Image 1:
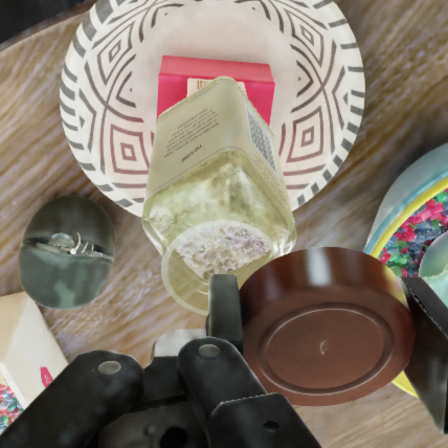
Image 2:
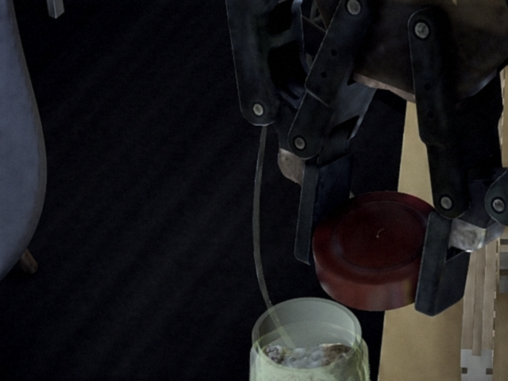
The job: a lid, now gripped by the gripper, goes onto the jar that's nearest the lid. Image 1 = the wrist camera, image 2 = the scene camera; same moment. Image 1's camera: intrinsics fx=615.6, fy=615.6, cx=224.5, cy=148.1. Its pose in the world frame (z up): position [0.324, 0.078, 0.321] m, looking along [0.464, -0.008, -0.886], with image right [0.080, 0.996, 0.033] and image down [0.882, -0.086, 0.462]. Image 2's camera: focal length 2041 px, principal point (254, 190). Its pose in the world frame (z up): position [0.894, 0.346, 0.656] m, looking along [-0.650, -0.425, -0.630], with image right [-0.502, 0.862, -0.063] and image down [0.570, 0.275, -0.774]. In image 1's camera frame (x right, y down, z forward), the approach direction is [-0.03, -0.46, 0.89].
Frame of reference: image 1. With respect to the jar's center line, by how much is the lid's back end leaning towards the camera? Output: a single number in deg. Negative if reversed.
-5
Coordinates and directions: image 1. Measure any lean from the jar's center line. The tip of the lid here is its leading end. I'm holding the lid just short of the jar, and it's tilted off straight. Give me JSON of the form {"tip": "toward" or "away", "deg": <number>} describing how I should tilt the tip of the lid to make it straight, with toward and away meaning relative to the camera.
{"tip": "away", "deg": 5}
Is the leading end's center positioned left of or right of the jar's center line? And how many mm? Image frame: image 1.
25.3 mm right
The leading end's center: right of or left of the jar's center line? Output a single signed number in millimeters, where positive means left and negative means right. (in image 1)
-25.3
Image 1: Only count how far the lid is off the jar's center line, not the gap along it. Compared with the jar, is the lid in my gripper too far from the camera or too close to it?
It's too close to the camera.
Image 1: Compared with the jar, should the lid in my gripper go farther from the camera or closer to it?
It should go farther from the camera.
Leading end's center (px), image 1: (317, 312)
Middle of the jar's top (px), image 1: (221, 270)
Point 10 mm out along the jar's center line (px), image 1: (222, 291)
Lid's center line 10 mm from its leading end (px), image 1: (323, 343)
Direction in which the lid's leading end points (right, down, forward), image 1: [-0.03, -0.54, 0.84]
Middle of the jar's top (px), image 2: (306, 334)
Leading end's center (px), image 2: (382, 262)
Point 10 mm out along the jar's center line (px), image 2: (305, 313)
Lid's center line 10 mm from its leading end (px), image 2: (379, 241)
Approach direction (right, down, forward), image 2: [0.06, 0.77, 0.63]
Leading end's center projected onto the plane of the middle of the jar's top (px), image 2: (384, 336)
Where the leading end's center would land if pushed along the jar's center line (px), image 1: (299, 235)
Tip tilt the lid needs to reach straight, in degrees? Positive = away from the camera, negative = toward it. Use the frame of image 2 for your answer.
-4°
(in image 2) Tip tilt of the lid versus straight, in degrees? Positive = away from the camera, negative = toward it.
+4°
